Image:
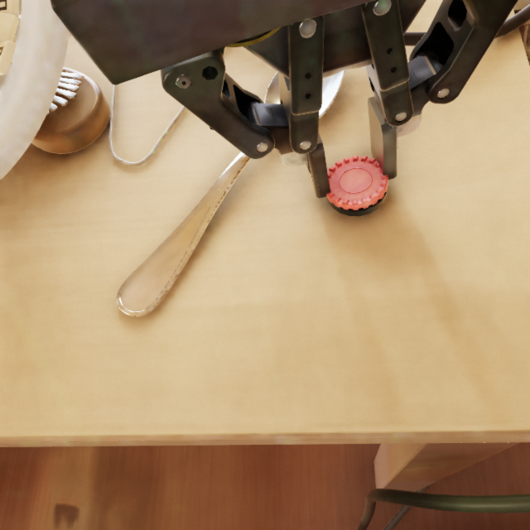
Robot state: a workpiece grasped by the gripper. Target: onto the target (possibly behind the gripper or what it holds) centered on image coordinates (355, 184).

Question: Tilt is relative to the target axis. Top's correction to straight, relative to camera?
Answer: 6.5° toward the camera.
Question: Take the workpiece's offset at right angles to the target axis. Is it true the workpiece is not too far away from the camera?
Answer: Yes
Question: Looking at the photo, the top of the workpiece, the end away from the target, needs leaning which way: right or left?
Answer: right
